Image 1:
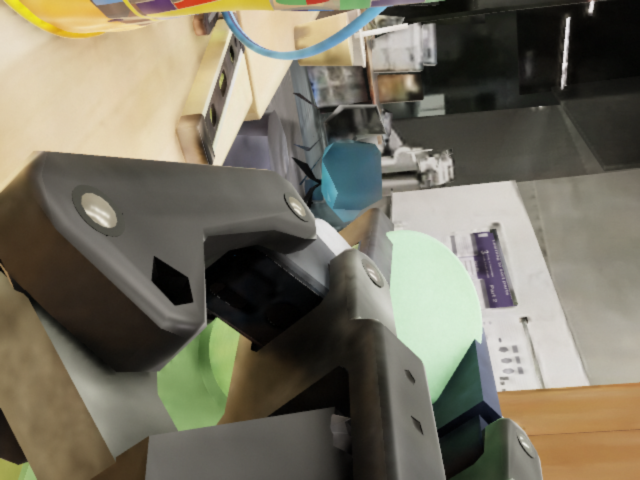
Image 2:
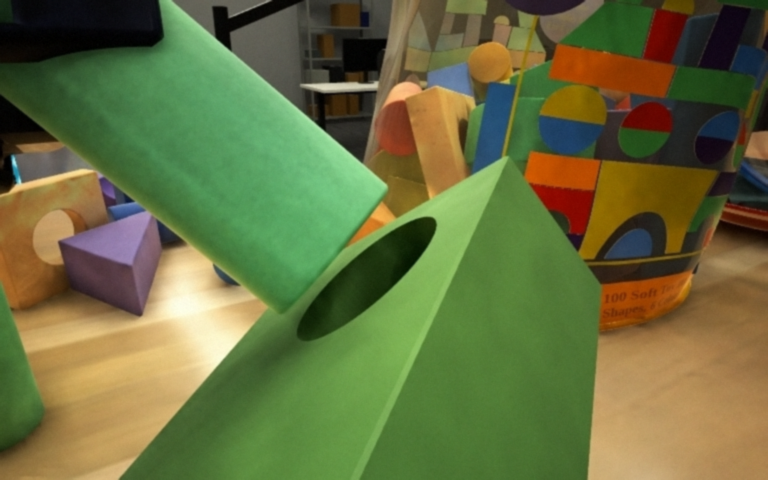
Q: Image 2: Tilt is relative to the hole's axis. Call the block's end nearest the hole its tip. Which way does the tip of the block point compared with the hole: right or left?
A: Right
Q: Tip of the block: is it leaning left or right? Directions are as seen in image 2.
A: Right.
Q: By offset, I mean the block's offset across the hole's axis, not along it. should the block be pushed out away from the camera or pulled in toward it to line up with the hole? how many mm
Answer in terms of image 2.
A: pulled in toward the camera, 1 mm
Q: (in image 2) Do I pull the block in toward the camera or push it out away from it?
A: Pull it in toward the camera, 1 mm.
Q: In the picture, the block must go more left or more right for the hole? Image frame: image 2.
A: More right
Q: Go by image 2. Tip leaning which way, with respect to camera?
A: Toward the camera.
